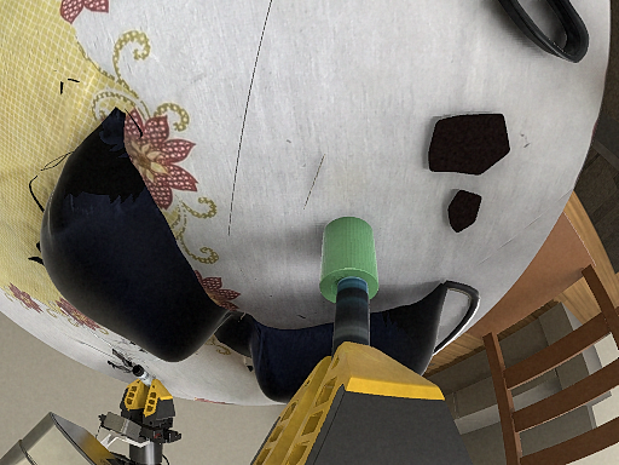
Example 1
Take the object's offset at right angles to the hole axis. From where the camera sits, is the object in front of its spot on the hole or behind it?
in front
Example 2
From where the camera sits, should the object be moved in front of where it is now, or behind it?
behind
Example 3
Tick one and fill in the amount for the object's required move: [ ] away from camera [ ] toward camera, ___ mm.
Away from camera, 5 mm
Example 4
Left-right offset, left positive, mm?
-2 mm
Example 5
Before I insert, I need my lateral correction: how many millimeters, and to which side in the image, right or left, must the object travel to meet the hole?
2 mm, left
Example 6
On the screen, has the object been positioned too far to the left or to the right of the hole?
It has been positioned too far to the right.
